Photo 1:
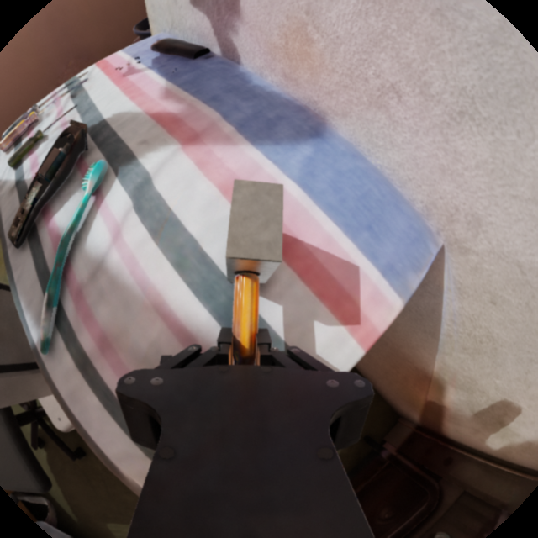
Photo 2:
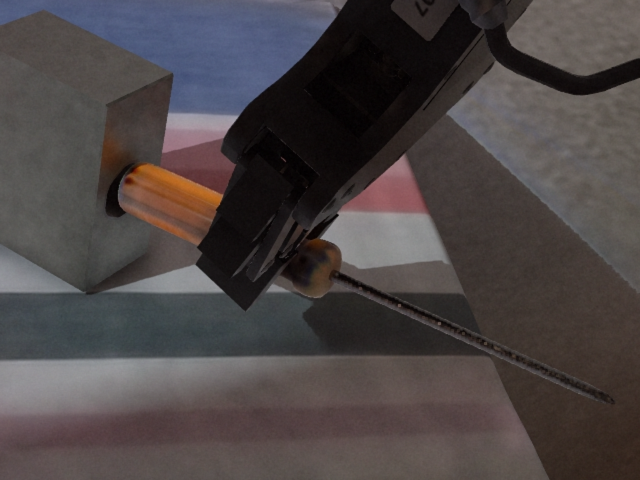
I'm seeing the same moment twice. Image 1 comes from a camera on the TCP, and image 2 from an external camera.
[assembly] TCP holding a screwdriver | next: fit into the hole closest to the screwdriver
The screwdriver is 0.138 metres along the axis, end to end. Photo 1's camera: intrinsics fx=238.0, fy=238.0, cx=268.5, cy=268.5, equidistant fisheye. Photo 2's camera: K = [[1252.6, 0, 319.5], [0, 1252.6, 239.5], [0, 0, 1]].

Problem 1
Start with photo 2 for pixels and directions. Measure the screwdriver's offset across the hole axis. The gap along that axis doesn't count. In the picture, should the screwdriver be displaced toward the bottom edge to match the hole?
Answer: Yes

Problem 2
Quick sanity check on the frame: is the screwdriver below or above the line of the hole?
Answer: Above

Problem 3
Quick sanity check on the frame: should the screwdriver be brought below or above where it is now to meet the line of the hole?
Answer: Below

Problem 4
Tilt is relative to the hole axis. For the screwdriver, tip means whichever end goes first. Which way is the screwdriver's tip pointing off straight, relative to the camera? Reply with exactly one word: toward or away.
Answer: away

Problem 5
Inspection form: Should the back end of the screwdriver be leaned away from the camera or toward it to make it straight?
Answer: The back end should be leaned 2° away from the camera.

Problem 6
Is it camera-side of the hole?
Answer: Yes.

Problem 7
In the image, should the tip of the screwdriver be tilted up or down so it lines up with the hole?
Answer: up

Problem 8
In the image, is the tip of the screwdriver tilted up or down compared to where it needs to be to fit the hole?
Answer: down
